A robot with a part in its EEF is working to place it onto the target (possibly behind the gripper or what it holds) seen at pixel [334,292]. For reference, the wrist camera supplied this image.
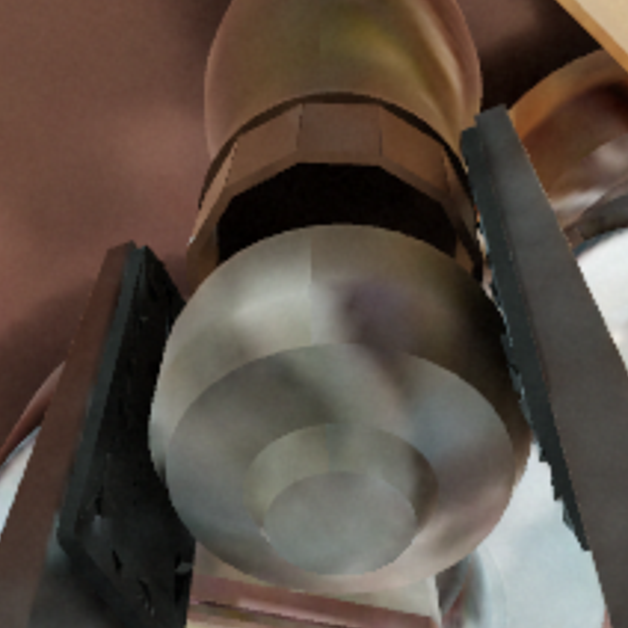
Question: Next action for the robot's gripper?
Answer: Tilt the part's back end 6° towards the camera, pivoting on its leading end. Shift the part 1 mm left and 8 mm towards the camera. Then guide it straight on.
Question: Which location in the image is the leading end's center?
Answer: (341, 367)
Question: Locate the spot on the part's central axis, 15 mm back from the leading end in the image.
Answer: (340, 451)
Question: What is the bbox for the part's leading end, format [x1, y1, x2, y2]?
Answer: [173, 221, 508, 486]
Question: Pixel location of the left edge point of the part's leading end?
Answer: (173, 363)
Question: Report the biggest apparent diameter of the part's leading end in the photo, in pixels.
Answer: 335
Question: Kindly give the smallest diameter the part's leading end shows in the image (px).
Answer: 264
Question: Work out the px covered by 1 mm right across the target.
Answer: 8.2
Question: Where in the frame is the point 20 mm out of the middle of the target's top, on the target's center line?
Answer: (330, 382)
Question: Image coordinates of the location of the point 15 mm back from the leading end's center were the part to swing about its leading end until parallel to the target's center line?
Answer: (338, 441)
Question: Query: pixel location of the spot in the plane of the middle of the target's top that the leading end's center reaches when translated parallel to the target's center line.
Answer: (341, 349)
